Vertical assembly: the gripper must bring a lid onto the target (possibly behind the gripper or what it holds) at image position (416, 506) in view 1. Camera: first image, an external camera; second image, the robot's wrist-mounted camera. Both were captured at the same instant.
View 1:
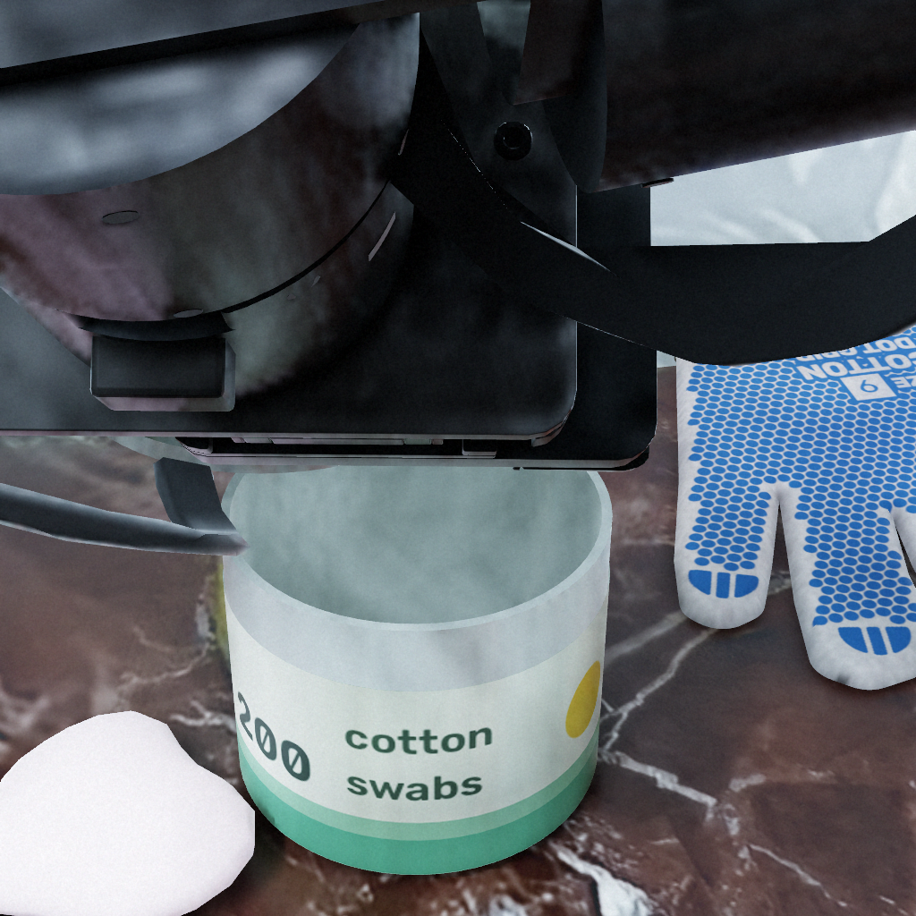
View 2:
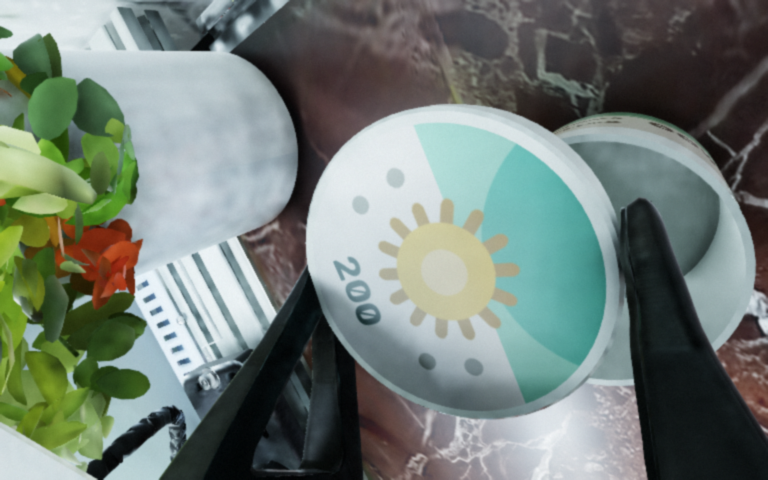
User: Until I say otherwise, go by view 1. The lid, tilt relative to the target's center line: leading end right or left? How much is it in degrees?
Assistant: left, 0.8°
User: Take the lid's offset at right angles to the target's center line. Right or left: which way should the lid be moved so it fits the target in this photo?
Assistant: right
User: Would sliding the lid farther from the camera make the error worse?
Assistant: Yes
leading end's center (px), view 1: (274, 358)
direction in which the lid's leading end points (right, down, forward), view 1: [-0.02, 0.83, 0.56]
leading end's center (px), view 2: (459, 257)
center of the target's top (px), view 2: (590, 268)
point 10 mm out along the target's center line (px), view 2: (586, 281)
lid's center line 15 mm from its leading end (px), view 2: (440, 277)
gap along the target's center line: 24.4 mm
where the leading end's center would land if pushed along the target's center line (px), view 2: (485, 231)
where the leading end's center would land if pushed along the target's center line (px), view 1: (281, 460)
